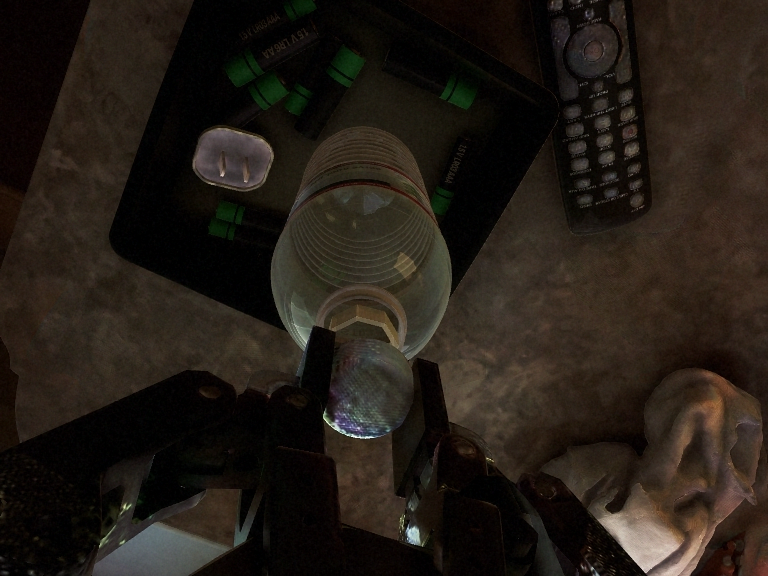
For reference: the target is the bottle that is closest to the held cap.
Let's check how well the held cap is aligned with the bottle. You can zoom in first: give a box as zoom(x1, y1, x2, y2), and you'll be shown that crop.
zoom(280, 270, 450, 440)
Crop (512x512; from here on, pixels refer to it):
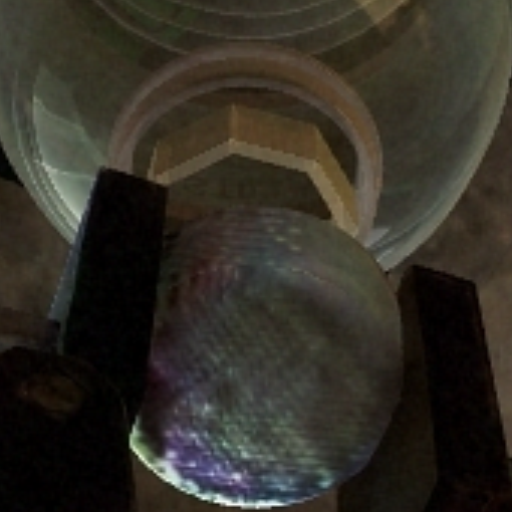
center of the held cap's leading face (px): (257, 329)
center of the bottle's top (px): (244, 241)
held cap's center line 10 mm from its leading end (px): (255, 390)
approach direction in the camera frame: [-0.03, -0.41, 0.91]
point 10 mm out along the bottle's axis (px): (243, 296)
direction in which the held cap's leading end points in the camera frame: [-0.01, -0.42, 0.91]
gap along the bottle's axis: 5 mm
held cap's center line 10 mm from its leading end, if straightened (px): (258, 390)
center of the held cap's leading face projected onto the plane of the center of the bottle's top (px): (257, 300)

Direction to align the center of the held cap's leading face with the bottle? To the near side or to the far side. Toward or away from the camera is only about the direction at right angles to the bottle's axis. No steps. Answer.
near side

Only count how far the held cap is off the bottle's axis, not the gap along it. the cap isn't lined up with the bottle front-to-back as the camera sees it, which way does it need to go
forward, toward the camera

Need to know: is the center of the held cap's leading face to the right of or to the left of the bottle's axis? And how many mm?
right, 1 mm

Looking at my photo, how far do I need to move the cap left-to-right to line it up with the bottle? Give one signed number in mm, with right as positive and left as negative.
-1 mm
